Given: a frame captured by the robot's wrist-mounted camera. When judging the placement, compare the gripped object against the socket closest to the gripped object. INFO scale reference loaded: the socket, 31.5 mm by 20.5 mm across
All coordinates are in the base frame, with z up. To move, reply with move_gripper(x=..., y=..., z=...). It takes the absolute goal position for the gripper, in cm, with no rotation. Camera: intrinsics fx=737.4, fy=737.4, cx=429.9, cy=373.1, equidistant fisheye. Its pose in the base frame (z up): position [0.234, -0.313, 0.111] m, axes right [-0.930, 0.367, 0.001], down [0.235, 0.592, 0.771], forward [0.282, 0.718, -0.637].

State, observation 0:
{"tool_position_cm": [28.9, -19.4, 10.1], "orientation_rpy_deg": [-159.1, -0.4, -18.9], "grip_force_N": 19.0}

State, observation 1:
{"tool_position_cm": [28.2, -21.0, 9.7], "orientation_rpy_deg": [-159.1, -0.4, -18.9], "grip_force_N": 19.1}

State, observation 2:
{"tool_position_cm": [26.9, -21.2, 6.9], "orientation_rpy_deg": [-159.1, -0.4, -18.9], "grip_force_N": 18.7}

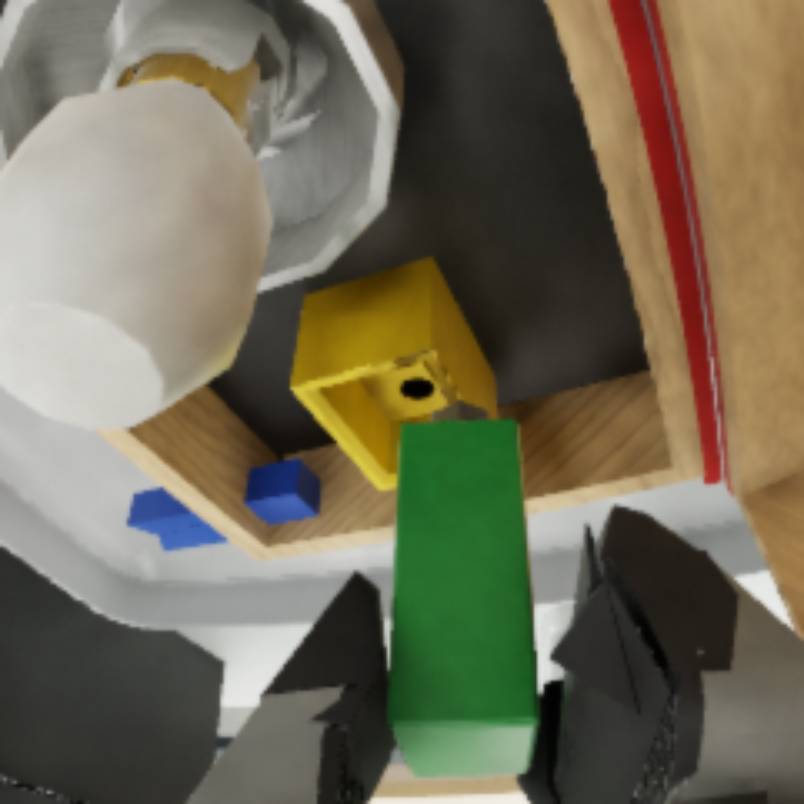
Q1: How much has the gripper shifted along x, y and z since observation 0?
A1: [-2.0, -1.8, -3.2]

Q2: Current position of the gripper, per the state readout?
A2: [26.9, -21.2, 6.9]

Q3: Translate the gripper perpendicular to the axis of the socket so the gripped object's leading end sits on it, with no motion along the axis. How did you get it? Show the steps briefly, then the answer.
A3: Now at [26.9, -21.2, 6.9]
Move by [1.2, 0.0, 0.0]
x: 26.9 + 1.2 = 28.1
y: -21.2 + 0.0 = -21.2
z: 6.9 + 0.0 = 6.9
Answer: move_gripper(x=28.1, y=-21.2, z=6.9)

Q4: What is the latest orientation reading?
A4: [-159.1, -0.4, -18.9]
